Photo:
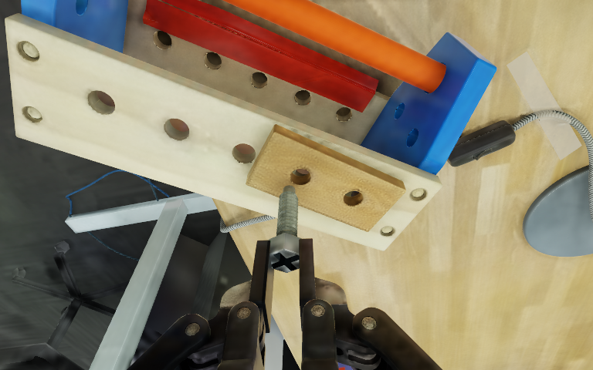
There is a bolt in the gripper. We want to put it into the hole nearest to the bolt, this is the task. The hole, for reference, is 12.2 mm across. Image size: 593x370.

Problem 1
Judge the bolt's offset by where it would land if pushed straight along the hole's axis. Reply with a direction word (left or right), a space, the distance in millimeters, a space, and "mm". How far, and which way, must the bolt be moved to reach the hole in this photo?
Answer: right 6.6 mm

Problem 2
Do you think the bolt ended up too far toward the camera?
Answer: No

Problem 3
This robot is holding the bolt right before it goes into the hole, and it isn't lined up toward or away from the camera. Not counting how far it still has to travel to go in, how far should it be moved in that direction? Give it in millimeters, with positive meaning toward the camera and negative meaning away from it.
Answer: +5.7 mm

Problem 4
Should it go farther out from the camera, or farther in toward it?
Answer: Farther in toward the camera, 5.7 mm.

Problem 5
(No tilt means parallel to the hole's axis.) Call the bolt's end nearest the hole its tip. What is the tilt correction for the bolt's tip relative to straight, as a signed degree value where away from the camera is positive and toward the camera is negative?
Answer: +3°

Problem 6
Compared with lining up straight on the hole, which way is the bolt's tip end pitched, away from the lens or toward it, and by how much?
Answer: Toward the lens, 3°

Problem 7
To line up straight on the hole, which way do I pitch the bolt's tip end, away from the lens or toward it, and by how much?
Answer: Away from the lens, 3°
